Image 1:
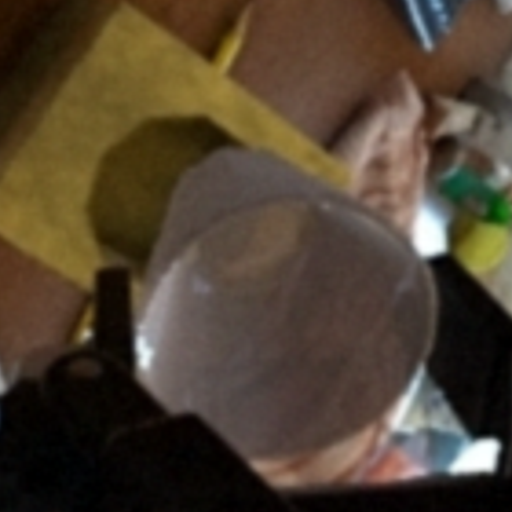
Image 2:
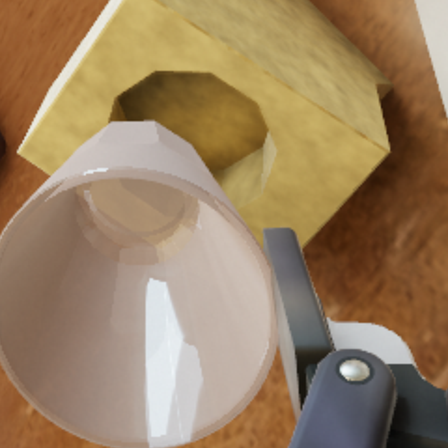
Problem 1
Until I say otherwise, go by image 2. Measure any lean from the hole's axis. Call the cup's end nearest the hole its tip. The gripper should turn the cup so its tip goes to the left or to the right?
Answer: So the tip goes to the right.
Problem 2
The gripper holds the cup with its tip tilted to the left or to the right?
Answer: The tip is tilted to the left.
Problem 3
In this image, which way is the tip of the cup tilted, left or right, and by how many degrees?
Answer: Left, 5 degrees
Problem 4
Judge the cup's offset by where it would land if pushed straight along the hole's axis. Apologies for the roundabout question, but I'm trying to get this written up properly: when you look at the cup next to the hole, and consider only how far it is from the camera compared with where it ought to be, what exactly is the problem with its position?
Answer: It's too far from the camera
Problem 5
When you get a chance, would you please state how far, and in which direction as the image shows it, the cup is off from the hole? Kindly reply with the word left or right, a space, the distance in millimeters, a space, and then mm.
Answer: left 11.0 mm
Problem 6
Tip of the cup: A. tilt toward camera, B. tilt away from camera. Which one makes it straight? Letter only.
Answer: A
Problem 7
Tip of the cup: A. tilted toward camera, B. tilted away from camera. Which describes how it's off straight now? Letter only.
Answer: B
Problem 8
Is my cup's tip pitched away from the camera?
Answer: Yes.
